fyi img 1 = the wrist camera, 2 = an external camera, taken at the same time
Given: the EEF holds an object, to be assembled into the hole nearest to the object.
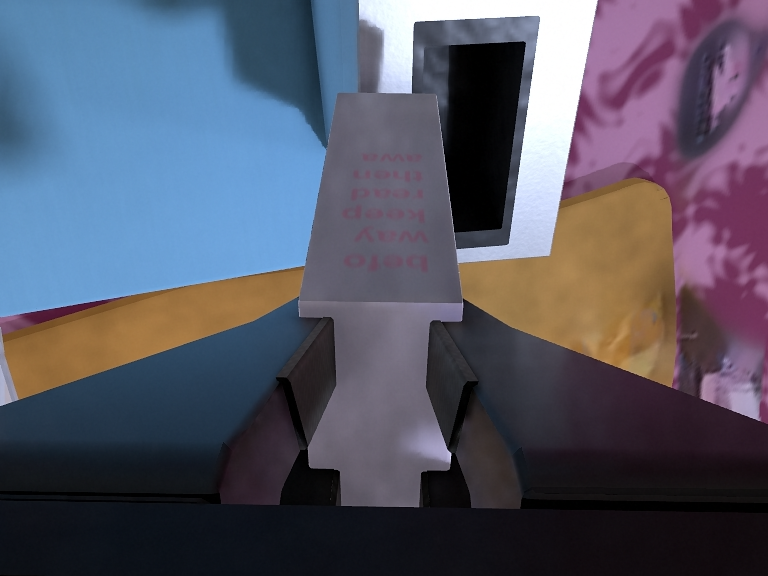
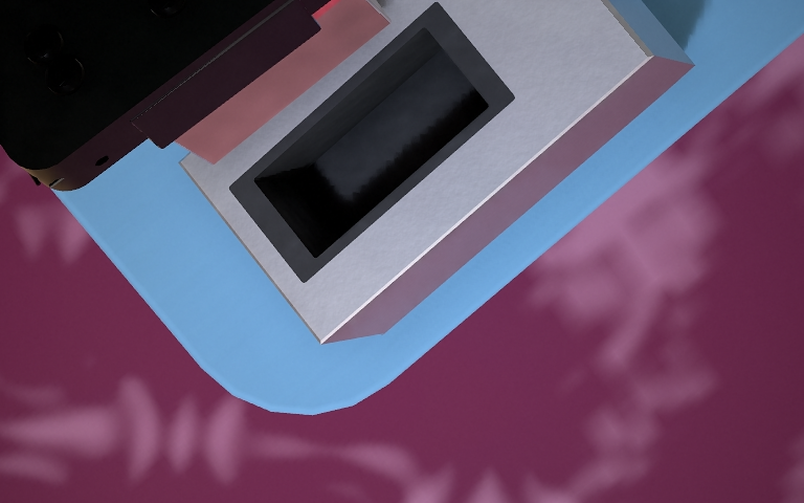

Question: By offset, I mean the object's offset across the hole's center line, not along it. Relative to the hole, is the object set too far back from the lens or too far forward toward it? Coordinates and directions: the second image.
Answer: Too far back from the lens, 15 mm.

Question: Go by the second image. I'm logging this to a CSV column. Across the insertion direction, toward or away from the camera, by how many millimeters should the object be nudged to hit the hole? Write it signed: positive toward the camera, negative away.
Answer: 15

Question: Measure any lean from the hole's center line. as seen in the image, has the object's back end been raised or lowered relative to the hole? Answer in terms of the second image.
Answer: it's been raised.

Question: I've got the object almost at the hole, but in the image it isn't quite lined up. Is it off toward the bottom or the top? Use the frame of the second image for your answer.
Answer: top

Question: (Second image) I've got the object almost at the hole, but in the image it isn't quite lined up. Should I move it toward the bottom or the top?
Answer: bottom
